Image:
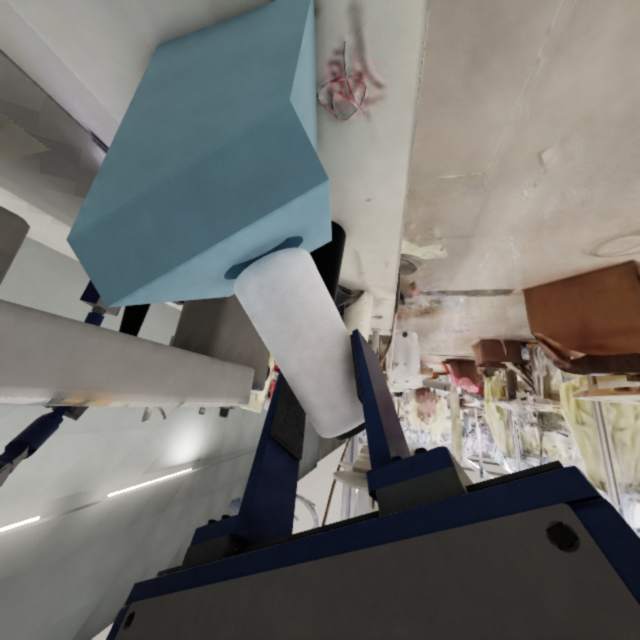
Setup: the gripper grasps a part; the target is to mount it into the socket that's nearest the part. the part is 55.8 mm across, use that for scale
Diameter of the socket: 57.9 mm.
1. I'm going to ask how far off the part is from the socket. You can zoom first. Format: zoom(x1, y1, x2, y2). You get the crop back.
zoom(110, 140, 440, 470)
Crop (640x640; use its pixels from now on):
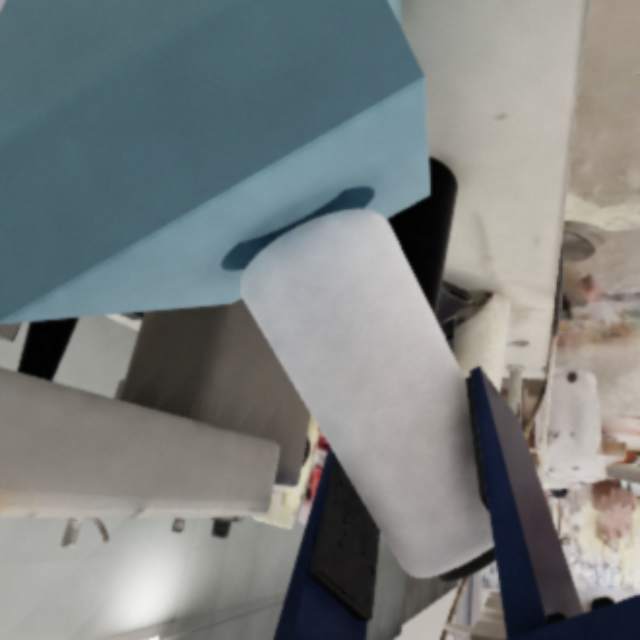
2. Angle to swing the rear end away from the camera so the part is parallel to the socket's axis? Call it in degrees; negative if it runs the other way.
12.5
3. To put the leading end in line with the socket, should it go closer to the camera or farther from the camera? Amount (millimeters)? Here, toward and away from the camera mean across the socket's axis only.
Can't tell exactly from this view: probably between 5 mm closer and 8 mm farther. A closer look or another angle would help.
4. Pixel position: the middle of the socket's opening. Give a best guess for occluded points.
(300,230)
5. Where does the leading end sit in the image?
(312,252)
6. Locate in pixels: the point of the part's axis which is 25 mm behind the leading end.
(346,314)
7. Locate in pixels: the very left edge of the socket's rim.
(223,269)
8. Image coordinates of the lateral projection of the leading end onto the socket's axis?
(312,252)
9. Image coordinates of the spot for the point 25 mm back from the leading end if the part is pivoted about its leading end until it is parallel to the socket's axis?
(346,316)
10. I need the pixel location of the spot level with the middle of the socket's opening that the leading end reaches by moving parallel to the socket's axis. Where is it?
(300,230)
